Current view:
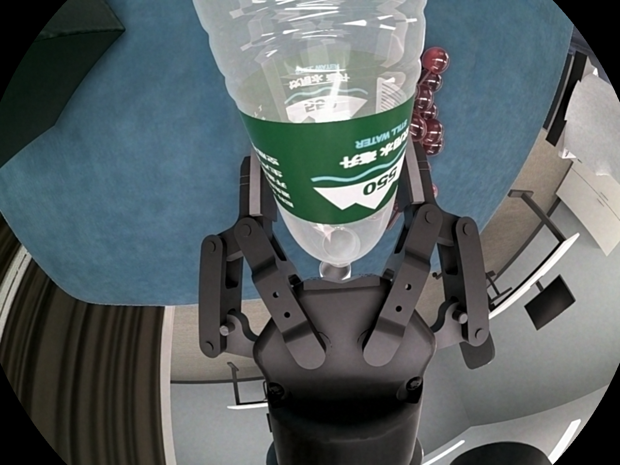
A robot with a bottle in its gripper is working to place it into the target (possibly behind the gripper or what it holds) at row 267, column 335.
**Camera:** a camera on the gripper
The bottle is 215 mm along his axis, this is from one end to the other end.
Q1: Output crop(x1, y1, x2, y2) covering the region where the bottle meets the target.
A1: crop(260, 150, 440, 330)
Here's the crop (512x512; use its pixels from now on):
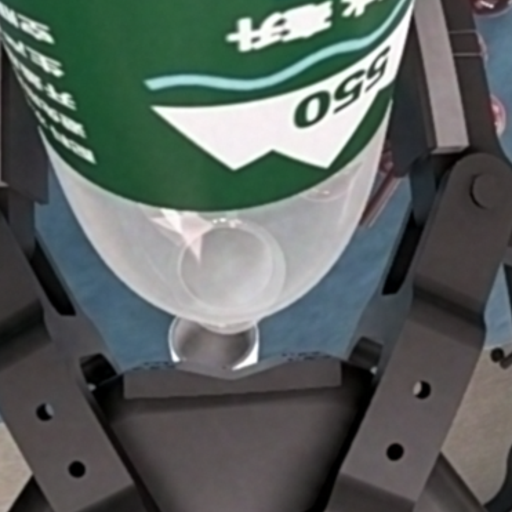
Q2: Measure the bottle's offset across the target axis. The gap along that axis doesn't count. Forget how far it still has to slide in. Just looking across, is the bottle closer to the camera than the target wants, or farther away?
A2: closer
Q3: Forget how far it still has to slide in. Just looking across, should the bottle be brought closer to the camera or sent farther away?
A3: farther away
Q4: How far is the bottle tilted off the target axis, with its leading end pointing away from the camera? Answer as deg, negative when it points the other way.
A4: 12.5
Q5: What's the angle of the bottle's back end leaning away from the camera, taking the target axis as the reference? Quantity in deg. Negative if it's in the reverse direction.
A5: -12.5
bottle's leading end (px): [228, 293]
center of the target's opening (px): [213, 335]
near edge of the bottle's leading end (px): [231, 333]
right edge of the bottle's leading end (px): [270, 289]
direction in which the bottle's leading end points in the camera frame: [0.14, 0.48, 0.87]
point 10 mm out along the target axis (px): [212, 319]
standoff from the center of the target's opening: 35.5 mm
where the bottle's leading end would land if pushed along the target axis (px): [231, 353]
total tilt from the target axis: 12.5°
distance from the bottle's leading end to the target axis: 9.9 mm
